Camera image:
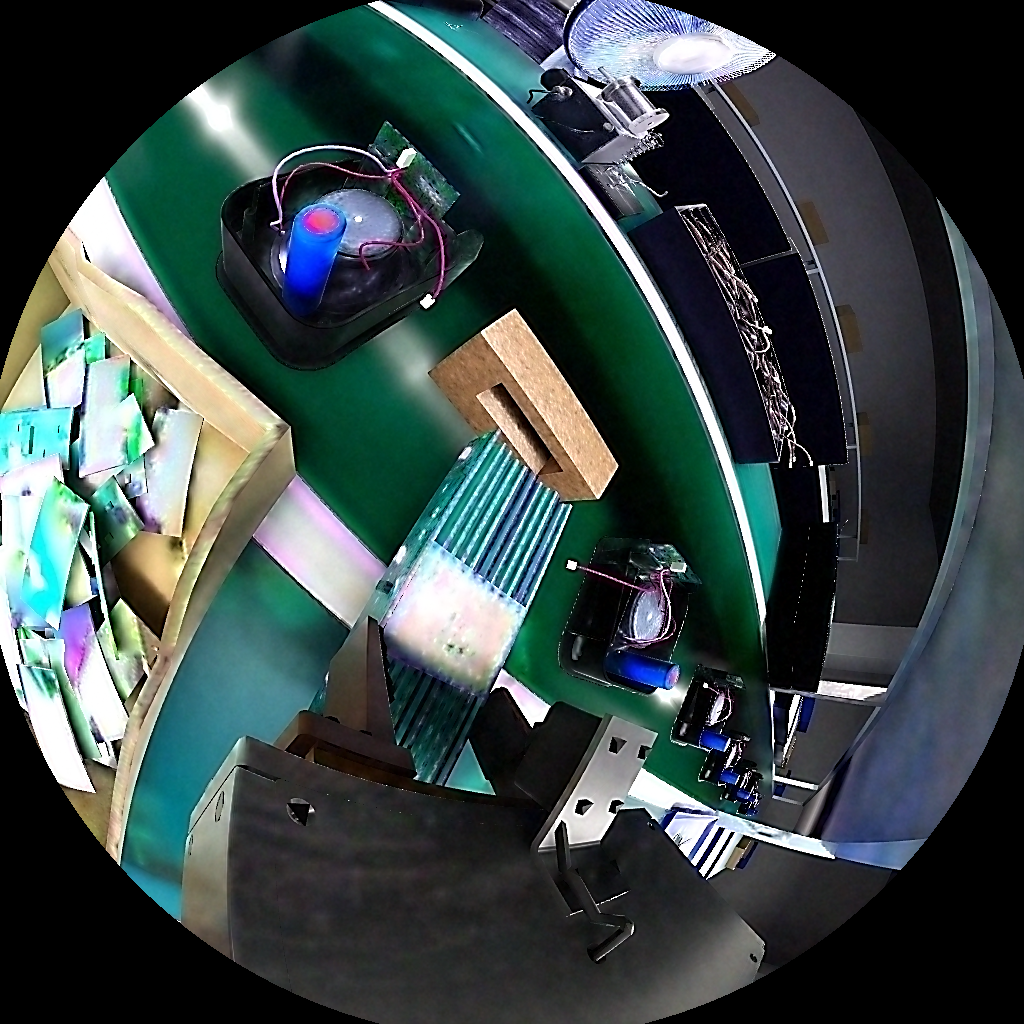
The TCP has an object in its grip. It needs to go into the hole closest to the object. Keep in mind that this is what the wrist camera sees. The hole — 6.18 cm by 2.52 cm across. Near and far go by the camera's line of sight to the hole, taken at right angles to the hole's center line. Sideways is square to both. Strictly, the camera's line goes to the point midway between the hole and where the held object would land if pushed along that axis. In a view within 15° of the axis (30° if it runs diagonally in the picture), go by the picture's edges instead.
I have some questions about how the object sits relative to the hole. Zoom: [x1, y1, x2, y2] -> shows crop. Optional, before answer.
[170, 360, 740, 930]
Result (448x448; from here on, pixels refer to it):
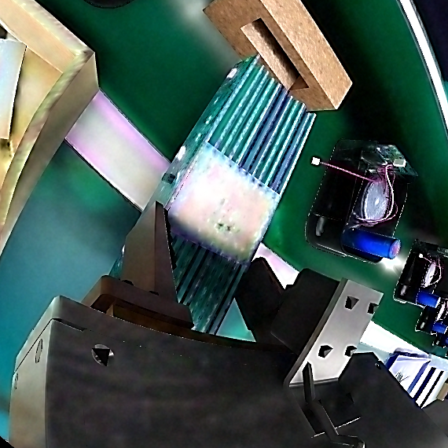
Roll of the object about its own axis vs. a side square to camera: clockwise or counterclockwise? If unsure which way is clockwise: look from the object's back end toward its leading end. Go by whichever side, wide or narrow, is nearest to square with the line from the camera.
clockwise
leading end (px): [277, 88]
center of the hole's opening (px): [275, 57]
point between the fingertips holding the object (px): [201, 252]
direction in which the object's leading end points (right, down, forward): [0.41, -0.79, 0.45]
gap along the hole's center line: 22 mm
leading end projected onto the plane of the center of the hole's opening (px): [294, 68]
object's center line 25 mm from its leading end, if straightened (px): [256, 115]
